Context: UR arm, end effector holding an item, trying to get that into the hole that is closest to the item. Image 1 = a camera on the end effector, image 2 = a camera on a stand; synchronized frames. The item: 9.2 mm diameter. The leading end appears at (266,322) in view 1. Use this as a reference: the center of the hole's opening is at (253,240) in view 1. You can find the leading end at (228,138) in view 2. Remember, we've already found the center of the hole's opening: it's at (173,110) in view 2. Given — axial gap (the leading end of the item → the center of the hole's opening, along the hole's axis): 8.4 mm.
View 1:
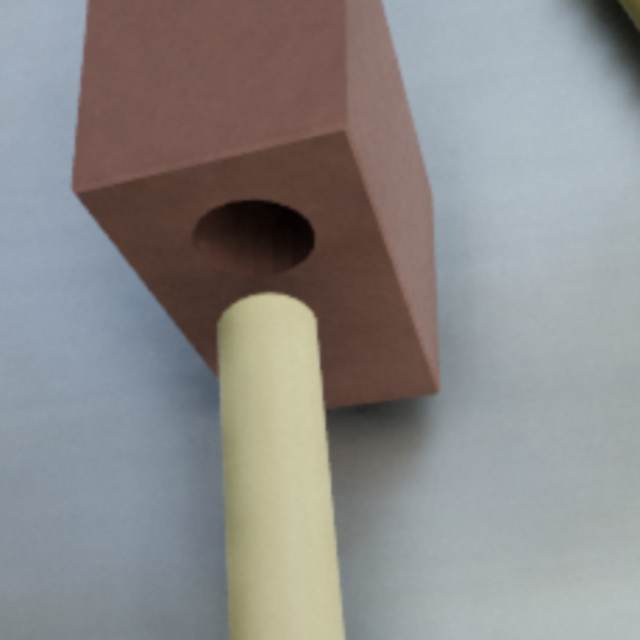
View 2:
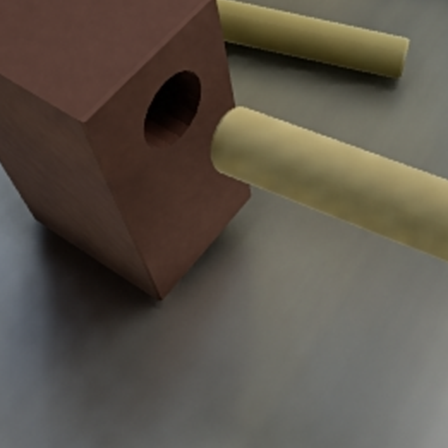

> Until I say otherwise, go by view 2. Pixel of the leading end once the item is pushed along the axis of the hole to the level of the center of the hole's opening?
(179,111)
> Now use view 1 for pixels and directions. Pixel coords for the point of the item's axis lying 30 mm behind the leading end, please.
(285,624)
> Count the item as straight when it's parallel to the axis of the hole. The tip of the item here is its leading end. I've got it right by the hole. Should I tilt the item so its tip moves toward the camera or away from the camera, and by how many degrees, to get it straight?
Tip toward the camera, 7°
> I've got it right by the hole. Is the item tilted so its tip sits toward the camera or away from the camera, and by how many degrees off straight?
Tip away from the camera, 7°
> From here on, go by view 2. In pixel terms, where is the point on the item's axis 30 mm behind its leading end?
(436,216)
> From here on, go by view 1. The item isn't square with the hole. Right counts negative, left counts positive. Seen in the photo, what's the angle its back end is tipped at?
-4°
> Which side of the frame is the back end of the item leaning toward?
Right
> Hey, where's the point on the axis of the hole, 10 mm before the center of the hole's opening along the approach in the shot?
(251,333)
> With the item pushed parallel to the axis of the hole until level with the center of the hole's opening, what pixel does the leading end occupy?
(267,245)
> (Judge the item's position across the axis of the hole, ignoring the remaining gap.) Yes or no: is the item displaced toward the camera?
No
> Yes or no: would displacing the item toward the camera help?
Yes
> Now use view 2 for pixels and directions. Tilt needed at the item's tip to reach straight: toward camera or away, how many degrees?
Toward, 2°
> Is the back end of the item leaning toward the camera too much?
Yes
